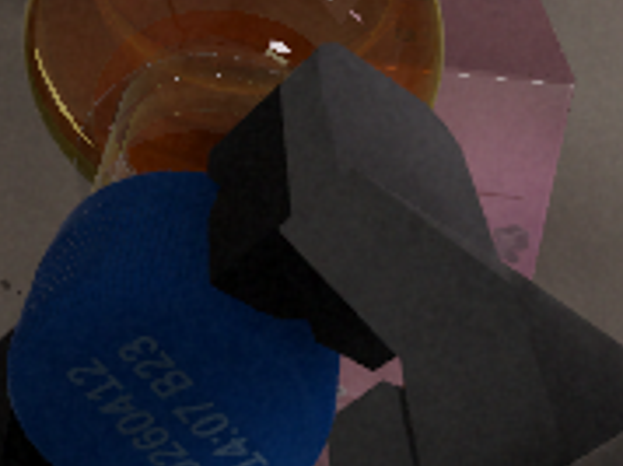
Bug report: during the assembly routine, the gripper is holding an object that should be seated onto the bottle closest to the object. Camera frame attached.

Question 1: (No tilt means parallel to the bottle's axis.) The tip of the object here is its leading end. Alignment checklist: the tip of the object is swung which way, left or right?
right

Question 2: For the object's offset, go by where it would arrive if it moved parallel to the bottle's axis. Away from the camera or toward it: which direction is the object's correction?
Away from the camera.
